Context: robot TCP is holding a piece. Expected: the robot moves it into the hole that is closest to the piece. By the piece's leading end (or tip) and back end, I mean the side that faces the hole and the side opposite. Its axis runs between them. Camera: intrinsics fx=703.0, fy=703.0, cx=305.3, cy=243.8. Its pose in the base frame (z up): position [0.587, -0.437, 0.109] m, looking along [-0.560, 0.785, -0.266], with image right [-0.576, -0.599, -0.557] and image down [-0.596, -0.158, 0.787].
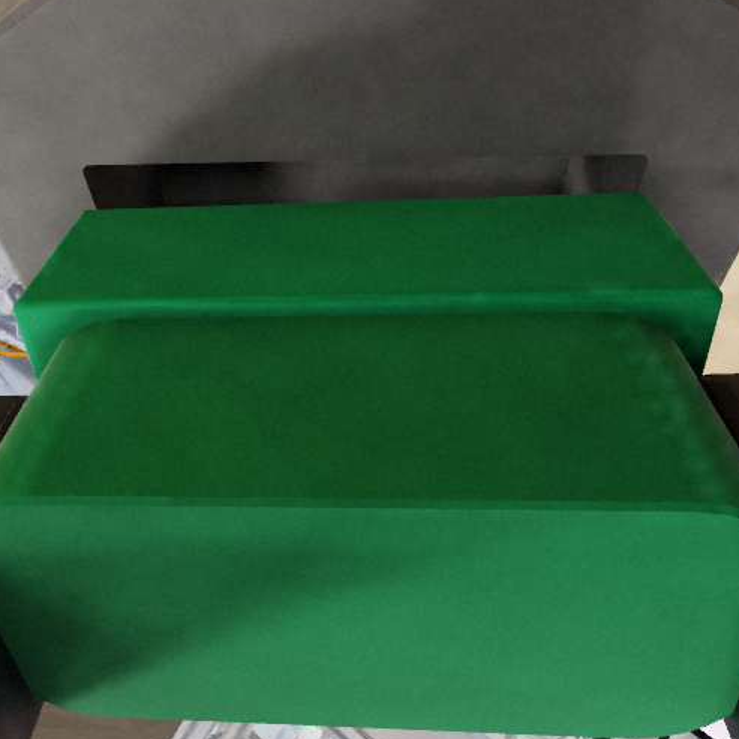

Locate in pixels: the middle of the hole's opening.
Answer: (358, 260)
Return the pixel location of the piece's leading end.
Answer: (357, 314)
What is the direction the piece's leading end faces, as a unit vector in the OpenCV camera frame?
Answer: [0.07, -0.50, 0.86]
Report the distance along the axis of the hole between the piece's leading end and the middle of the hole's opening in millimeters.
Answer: 10 mm
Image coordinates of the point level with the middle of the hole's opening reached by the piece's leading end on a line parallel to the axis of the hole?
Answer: (357, 258)
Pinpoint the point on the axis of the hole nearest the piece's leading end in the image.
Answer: (358, 317)
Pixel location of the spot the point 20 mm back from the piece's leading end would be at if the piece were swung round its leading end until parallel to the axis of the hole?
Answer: (358, 467)
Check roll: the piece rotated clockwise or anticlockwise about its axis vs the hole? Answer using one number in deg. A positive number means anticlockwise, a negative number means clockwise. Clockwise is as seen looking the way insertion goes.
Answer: 1
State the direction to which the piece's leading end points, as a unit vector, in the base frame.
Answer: [-0.22, 0.71, -0.67]
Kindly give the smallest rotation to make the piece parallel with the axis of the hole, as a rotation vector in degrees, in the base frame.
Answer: [-7, -10, -8]
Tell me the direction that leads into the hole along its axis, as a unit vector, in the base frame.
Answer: [0.00, 0.64, -0.77]
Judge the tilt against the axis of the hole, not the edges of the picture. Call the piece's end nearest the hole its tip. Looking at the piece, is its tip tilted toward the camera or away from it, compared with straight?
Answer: away
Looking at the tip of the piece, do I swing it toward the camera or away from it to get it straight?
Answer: Toward
